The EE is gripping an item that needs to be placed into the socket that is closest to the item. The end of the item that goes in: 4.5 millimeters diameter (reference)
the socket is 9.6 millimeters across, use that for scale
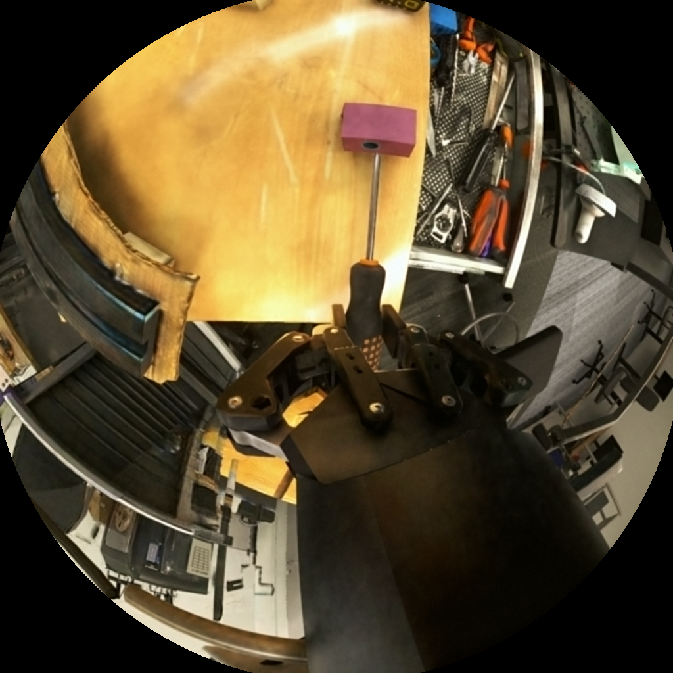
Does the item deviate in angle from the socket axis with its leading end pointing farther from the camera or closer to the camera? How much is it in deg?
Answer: Closer, 7°
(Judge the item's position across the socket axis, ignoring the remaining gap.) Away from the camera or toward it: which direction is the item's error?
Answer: Toward the camera.
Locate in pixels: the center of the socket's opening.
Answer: [370, 145]
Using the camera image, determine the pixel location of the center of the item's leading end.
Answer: [376, 152]
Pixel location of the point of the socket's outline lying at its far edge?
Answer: [370, 148]
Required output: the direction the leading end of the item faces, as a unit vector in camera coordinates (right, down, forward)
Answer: [0.06, -0.88, -0.46]
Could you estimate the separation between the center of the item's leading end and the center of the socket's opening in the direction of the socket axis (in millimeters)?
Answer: 6.2 mm
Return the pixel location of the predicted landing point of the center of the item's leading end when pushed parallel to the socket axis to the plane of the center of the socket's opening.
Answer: [377, 144]
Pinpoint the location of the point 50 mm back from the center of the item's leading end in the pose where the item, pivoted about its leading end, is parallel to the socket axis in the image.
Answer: [370, 228]
